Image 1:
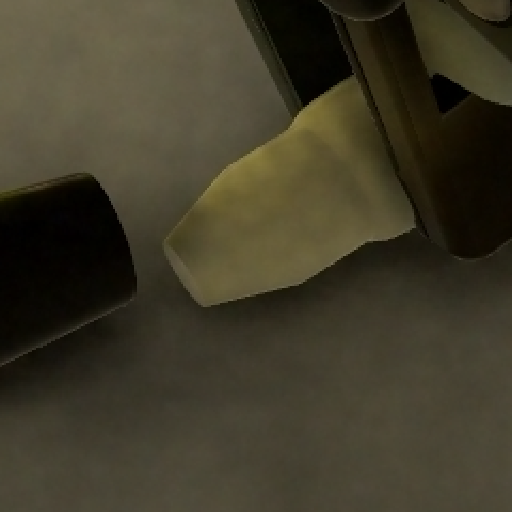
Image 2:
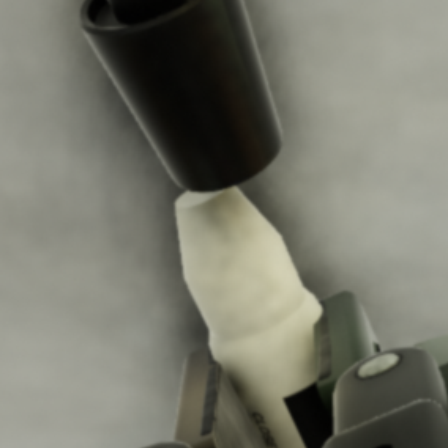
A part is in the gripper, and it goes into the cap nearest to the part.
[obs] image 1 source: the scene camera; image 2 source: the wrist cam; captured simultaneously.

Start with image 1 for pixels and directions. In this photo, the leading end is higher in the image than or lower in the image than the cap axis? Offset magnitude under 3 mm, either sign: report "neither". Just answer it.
lower

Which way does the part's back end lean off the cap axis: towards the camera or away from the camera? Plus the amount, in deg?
towards, 8°

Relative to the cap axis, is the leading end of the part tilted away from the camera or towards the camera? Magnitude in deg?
away, 8°

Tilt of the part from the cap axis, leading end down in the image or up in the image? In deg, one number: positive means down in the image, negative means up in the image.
11

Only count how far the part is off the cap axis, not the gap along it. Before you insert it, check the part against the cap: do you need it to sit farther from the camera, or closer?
Farther

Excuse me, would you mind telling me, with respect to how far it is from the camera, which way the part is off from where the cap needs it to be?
Too near the camera
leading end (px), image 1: [183, 274]
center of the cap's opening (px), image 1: [103, 237]
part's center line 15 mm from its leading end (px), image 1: [300, 201]
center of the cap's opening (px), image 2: [226, 153]
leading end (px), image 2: [202, 192]
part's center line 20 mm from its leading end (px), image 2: [261, 318]
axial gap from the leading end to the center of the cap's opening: 6.4 mm
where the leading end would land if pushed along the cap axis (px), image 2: [183, 153]
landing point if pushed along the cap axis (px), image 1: [129, 295]
